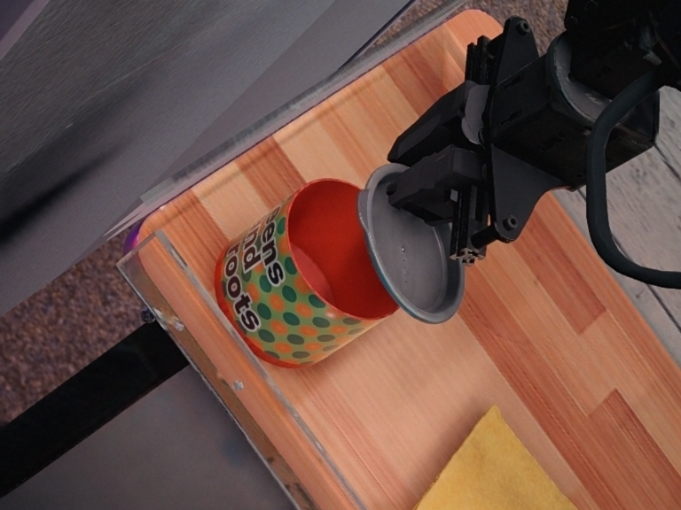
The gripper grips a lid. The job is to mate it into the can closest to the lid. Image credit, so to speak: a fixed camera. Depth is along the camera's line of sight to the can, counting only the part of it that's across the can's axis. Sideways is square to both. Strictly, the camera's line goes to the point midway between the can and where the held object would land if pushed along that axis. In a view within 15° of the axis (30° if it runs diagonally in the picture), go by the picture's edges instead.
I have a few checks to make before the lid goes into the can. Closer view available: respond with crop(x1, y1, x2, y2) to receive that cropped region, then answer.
crop(220, 120, 540, 440)
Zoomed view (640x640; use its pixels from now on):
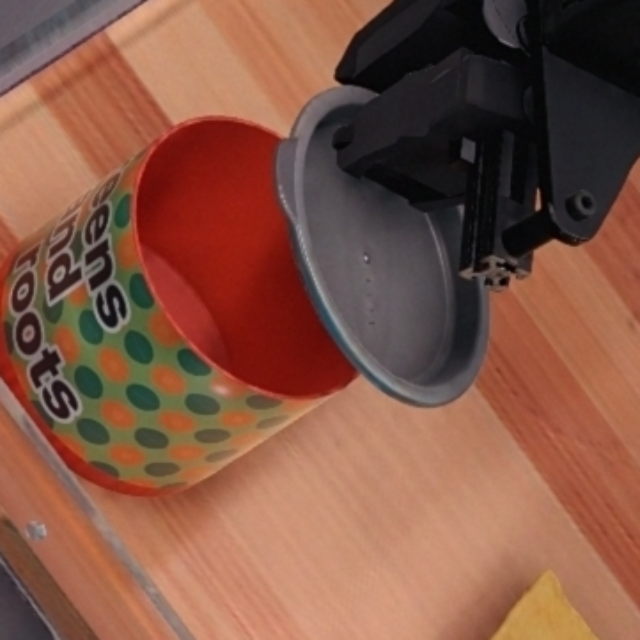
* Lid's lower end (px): (366, 254)
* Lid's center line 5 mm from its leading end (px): (387, 247)
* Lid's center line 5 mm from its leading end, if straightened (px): (382, 244)
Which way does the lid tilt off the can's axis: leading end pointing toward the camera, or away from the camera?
Toward
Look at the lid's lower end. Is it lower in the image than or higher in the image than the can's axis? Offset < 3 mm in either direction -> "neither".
Lower
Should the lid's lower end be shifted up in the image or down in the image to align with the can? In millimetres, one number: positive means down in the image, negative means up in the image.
-11.8
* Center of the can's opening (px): (260, 255)
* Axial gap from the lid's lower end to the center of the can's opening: 28.8 mm
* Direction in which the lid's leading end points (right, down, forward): [-0.78, 0.30, 0.54]
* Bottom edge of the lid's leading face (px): (424, 382)
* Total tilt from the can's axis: 16°
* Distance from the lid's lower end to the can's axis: 12.8 mm
